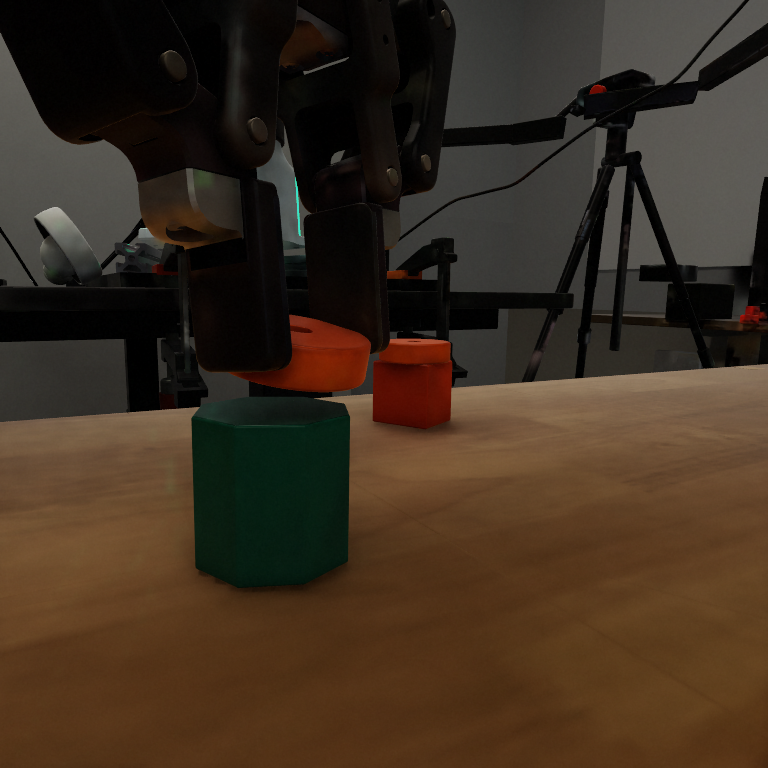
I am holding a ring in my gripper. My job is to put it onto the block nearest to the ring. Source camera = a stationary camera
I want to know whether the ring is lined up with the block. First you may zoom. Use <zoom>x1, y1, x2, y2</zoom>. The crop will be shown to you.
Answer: <zoom>140, 190, 480, 530</zoom>
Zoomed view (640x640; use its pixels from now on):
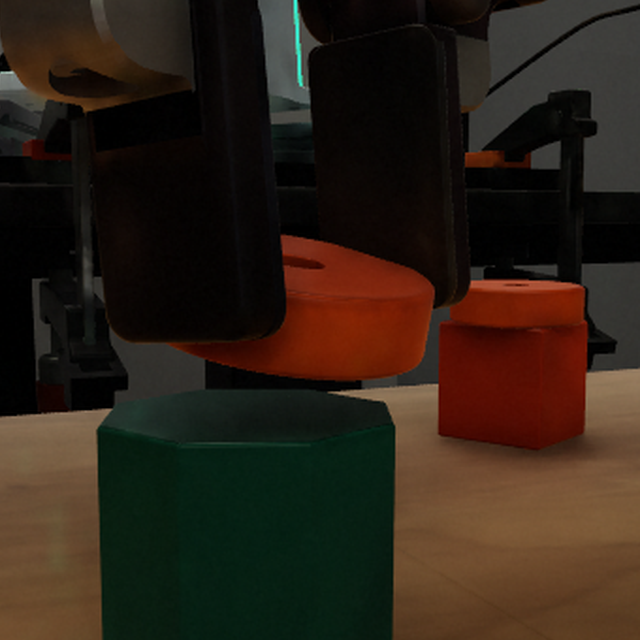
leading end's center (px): (282, 335)
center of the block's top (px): (249, 412)
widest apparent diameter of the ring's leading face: 289 px
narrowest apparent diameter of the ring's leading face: 75 px
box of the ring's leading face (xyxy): [136, 296, 421, 382]
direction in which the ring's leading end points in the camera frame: [-0.19, 0.95, 0.26]
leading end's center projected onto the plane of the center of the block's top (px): (282, 415)
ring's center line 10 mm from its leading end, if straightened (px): (282, 258)
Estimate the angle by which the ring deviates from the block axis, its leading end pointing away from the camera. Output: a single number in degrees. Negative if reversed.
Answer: 8
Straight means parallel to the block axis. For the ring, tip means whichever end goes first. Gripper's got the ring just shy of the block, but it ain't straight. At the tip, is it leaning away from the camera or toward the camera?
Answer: Away
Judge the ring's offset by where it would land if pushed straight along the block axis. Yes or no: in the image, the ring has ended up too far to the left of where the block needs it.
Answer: No
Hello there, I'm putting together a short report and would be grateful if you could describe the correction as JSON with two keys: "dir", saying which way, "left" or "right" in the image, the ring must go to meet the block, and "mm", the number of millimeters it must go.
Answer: {"dir": "left", "mm": 4}
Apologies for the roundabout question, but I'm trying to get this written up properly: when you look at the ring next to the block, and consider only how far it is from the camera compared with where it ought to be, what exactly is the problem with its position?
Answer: It's too close to the camera
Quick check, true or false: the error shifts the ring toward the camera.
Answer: True
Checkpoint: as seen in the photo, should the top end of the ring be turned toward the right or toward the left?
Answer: left
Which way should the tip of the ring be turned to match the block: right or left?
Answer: Right
